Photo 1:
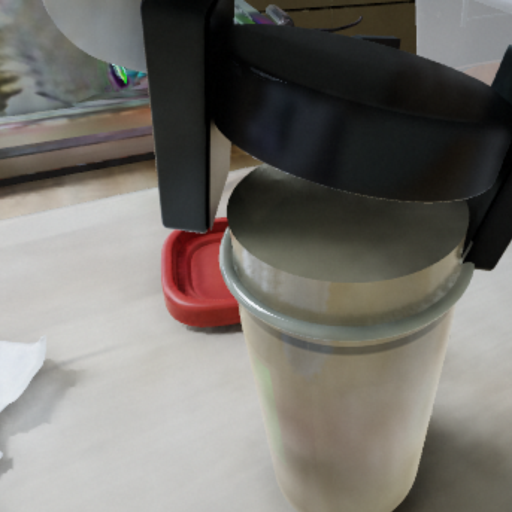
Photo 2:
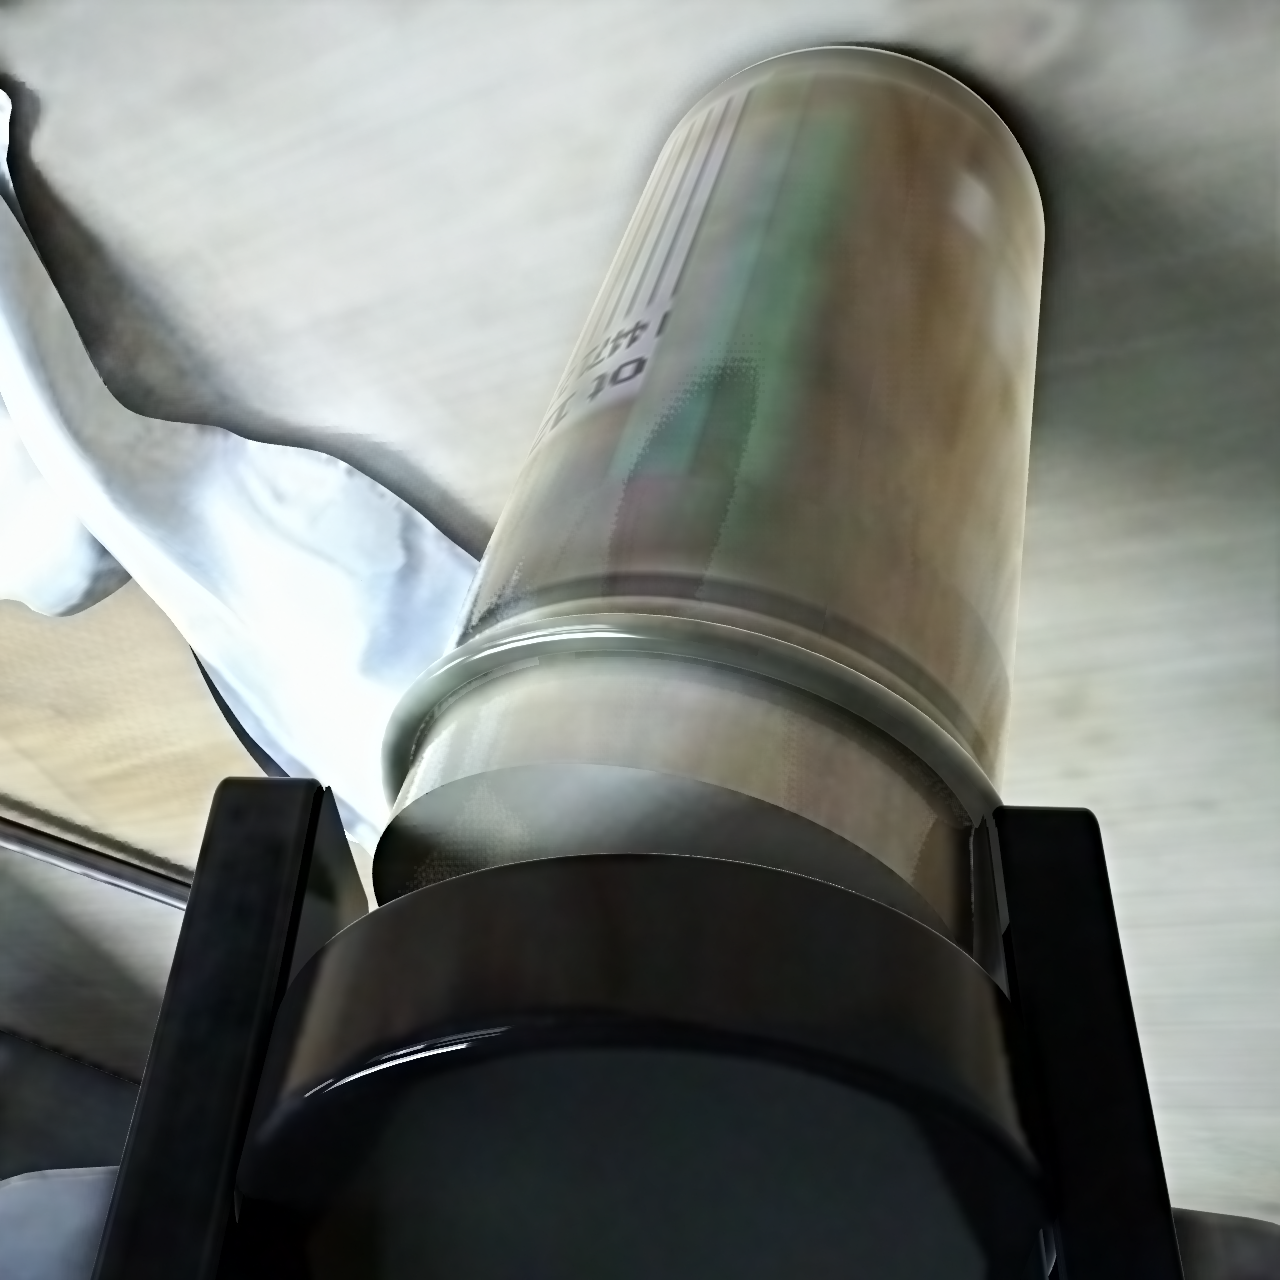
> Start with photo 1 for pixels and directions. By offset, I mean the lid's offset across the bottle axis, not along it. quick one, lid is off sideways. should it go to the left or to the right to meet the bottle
to the left
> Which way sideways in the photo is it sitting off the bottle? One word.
right
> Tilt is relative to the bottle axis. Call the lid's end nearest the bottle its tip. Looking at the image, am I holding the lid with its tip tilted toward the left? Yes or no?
Yes
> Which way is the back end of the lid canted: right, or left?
It's canted right.
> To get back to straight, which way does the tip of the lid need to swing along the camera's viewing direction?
Away from the camera
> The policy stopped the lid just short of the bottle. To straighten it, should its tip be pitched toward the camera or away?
Its tip should be pitched away from the camera.
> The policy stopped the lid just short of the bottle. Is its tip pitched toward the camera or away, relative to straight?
Its tip is pitched toward the camera.
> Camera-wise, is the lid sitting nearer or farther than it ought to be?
farther
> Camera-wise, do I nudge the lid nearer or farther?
nearer
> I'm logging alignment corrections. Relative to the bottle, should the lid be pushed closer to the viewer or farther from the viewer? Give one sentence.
It should be pushed closer to the viewer.
